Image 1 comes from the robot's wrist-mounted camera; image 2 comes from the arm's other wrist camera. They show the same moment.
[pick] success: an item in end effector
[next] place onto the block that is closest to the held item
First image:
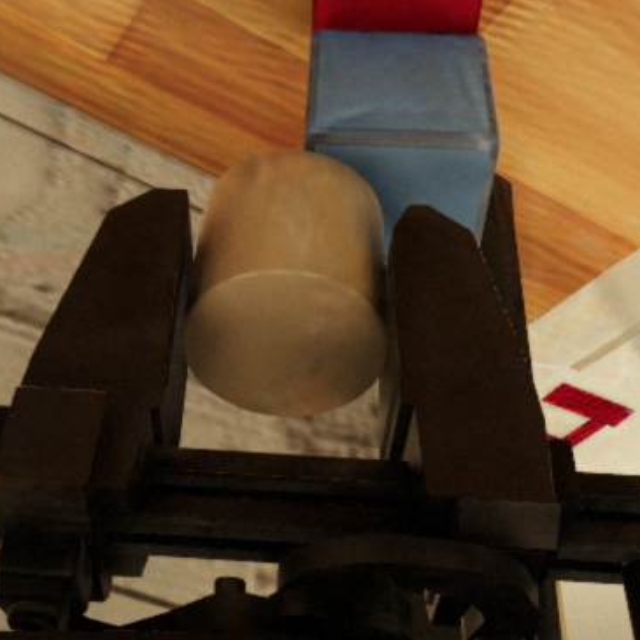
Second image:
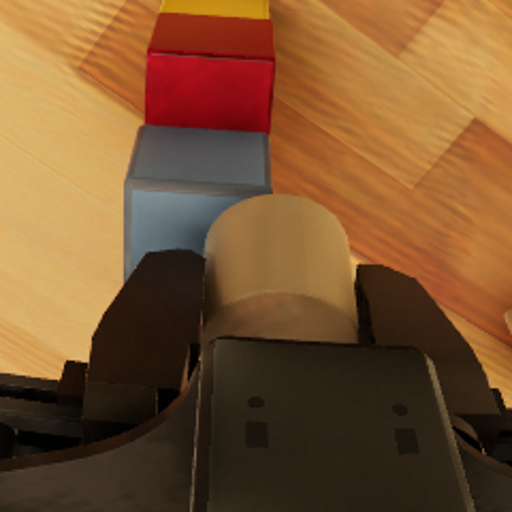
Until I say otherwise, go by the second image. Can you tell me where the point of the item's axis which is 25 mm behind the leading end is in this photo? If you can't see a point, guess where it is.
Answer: (278, 336)
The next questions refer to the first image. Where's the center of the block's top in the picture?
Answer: (395, 205)
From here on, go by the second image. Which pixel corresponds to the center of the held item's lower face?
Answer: (276, 249)
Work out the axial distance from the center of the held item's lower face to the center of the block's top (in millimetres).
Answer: 2 mm
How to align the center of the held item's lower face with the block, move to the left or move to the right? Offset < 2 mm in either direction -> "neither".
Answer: left
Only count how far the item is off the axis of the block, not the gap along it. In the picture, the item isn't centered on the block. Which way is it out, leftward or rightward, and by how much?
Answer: Rightward, 17 mm
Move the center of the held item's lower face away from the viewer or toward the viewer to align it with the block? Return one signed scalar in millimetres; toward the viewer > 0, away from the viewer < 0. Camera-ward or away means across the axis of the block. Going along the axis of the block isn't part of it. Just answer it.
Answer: -1
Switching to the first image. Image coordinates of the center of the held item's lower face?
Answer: (293, 222)
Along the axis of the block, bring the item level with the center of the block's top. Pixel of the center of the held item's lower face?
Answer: (293, 211)
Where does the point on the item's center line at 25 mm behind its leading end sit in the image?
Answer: (285, 330)
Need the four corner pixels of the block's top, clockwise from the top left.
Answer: (303, 134), (502, 142), (476, 268), (301, 261)
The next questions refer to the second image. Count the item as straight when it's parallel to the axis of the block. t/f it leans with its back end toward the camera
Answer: false
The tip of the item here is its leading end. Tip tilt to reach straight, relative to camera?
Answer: 8° away from the camera.
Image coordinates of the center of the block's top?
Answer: (195, 248)
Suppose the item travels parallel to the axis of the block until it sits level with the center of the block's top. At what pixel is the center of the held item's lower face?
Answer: (276, 243)
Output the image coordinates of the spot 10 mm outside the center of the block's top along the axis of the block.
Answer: (193, 274)
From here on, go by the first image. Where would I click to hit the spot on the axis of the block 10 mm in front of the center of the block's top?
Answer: (396, 251)
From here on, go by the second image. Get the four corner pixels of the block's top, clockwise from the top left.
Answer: (122, 181), (273, 191), (263, 309), (122, 300)
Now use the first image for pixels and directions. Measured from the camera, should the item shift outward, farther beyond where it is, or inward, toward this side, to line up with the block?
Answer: Inward
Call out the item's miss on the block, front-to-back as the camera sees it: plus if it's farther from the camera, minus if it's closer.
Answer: +2 mm
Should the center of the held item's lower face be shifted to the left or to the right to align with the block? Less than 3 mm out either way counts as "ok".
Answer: right
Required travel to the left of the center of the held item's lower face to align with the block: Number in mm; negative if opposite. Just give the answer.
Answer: -17
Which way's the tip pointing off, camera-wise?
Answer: Away from the camera.
